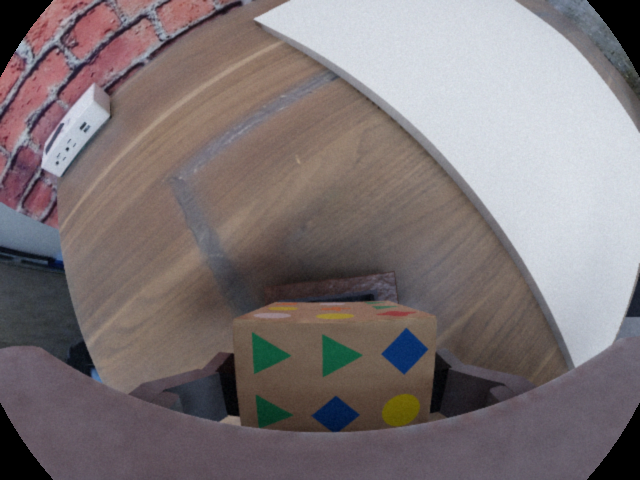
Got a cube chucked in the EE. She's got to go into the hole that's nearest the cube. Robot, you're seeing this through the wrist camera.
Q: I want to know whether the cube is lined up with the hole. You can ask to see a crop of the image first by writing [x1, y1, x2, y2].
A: [230, 270, 410, 450]
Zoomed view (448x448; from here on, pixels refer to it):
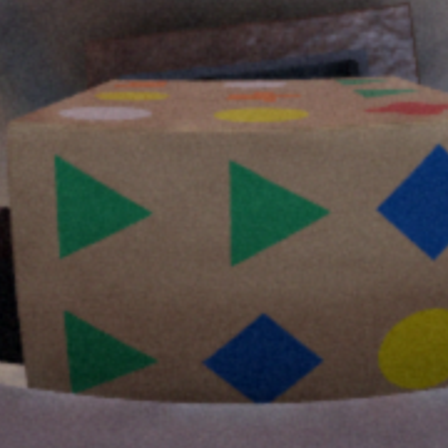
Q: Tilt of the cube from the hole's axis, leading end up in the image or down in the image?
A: up
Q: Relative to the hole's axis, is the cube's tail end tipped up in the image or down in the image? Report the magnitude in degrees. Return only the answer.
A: down, 2 deg
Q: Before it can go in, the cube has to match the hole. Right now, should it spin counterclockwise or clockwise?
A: counterclockwise
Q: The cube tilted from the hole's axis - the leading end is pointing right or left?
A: left
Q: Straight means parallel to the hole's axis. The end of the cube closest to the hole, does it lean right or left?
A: It leans left.
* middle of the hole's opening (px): (255, 186)
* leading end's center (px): (254, 217)
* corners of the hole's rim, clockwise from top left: (128, 83), (358, 58), (379, 275), (155, 297)
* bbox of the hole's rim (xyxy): [128, 58, 379, 297]
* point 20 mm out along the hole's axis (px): (253, 206)
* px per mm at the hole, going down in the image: 3.9
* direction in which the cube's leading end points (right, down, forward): [0.03, 0.16, 0.99]
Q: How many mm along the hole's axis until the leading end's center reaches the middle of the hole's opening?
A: Hard to tell from nearly end-on: about 20 to 36 mm. A look from the side would settle it.
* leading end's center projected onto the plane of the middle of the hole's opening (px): (257, 182)
